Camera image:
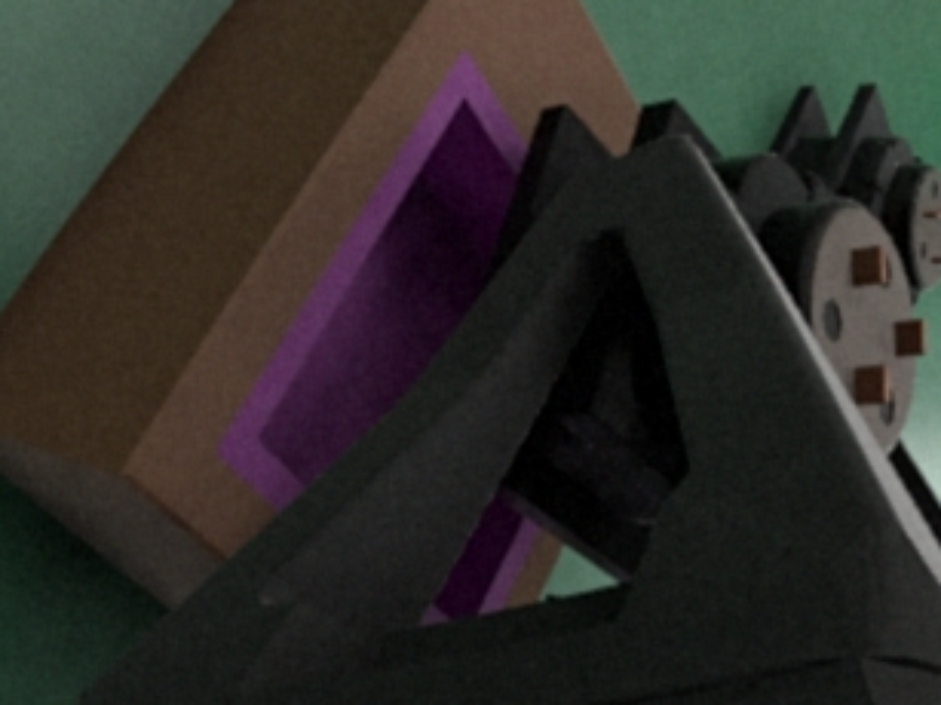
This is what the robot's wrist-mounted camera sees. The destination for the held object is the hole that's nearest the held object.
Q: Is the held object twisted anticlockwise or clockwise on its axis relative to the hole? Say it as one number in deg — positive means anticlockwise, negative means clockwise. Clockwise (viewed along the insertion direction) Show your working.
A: Across its leading end, its midline runs from (540, 530) to (632, 206)
Matched to the hole, that would run from (529, 520) to (641, 217)
So it's rolled about 6° anticlockwise
So: 6
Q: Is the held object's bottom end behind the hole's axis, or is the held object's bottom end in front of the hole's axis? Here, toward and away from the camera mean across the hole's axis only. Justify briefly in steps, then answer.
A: Leading end at (589, 358), hole at (464, 375)
Gap along the axis ≈ 9.4 mm
Pushed straight in, it lands at (525, 351)
Its miss has a component of 57.2 px away from the viewer
Scale that way ≈ 5.16 px/mm
Offset = 57.2 / 5.16 = 11.1 mm
So: behind
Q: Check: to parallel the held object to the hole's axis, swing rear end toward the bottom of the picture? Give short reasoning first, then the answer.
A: Leading end at (589, 358)
30 mm back along its center line: (819, 336)
If it were straight, that would be at (824, 382)
The difference has a component of 44.8 px toward the top of the picture
At about 9.45 px/mm, that's 44.8 / 9.45 = 4.7 mm
Its rear end leans asin(4.7 / 30) = 9° that way, so its leading end points toward the bottom of the picture
So: yes
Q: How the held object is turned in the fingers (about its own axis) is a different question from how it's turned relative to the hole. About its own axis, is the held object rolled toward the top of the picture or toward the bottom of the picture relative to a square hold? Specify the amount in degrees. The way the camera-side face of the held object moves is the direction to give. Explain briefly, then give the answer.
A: Across its leading end, its midline runs from (540, 530) to (632, 206)
Square in the fingers, that would run from (529, 520) to (641, 217)
So it's rolled about 6° toward the bottom of the picture
So: down, 6°
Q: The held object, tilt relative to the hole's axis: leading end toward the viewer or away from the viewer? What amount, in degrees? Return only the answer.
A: away, 3°
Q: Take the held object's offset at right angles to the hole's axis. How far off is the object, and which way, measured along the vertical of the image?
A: 3.8 mm toward the top
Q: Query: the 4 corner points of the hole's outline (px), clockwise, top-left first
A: (464, 96), (615, 327), (467, 636), (256, 439)
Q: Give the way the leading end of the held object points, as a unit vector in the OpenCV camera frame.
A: [-0.80, 0.16, 0.57]
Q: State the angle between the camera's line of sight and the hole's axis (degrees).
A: 51°
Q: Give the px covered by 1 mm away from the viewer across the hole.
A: 5.5
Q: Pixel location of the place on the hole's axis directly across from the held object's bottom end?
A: (530, 384)
